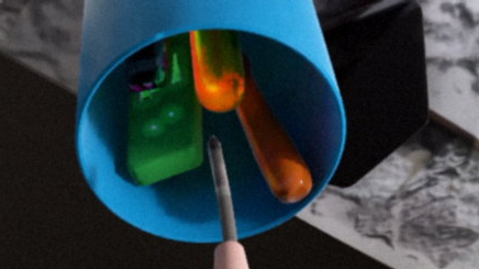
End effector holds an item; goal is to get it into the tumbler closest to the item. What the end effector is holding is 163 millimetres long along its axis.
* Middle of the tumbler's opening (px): x=210, y=143
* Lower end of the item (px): x=212, y=137
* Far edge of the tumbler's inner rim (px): x=221, y=239
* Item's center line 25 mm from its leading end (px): x=217, y=188
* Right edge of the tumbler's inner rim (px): x=340, y=129
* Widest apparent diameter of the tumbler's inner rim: 259 px
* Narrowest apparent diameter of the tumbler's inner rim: 207 px
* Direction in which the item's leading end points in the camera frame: [-0.05, -0.71, 0.71]
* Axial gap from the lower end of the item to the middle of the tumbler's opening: 2.0 mm
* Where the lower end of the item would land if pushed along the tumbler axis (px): x=212, y=133
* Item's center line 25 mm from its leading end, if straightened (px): x=218, y=189
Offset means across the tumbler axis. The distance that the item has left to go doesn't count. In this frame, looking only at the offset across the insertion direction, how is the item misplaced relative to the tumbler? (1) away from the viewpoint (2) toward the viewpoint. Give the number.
2
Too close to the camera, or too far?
Too close.
